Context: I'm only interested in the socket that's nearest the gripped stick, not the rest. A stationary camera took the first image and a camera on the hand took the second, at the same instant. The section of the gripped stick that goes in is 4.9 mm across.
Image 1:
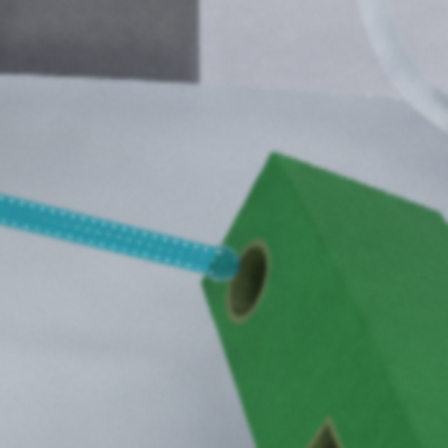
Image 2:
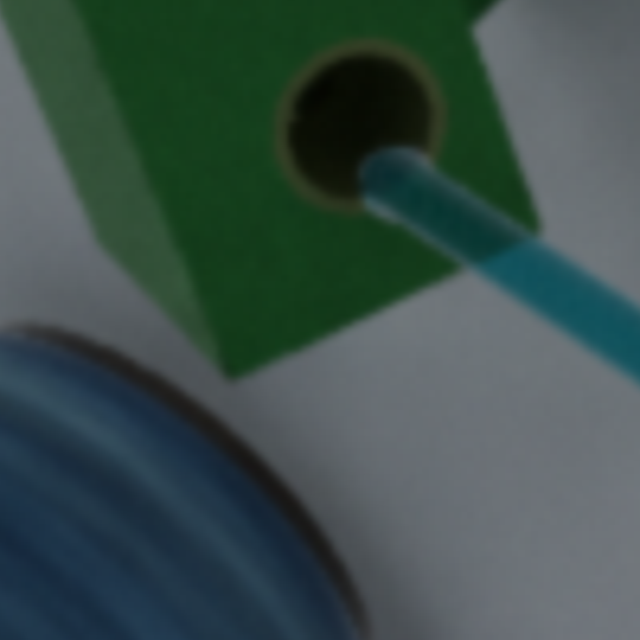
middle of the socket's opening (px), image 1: (247, 281)
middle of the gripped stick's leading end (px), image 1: (237, 267)
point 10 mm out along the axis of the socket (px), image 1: (182, 261)
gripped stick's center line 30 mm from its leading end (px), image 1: (28, 216)
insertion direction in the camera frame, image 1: [0.90, 0.26, 0.34]
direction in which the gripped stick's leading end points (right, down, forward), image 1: [0.92, 0.22, 0.31]
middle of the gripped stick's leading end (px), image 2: (382, 172)
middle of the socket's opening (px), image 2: (360, 127)
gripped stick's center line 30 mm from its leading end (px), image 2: (590, 311)
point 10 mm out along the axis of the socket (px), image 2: (416, 172)
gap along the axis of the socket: 1 mm
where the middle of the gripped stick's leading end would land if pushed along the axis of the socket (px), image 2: (378, 169)
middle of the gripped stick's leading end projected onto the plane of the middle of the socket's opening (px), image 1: (241, 268)

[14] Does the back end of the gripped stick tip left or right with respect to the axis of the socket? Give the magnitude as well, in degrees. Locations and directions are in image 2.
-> right, 3.3 degrees

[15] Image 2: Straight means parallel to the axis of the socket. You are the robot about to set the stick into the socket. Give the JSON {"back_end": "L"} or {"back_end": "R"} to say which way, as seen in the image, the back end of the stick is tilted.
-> {"back_end": "R"}

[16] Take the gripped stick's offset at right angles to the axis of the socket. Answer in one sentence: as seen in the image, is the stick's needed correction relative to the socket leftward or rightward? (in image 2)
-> Its needed correction is leftward.

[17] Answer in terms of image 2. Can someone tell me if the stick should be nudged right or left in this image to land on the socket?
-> It should be nudged left.

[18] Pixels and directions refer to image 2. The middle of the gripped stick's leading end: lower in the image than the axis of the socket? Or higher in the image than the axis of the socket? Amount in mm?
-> lower, 3 mm

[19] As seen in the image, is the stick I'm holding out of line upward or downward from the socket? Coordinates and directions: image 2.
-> downward

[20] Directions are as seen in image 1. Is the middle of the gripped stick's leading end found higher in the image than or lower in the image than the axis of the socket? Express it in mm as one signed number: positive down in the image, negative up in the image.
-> -1

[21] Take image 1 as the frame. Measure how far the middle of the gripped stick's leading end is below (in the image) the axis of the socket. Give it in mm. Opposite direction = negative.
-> -1
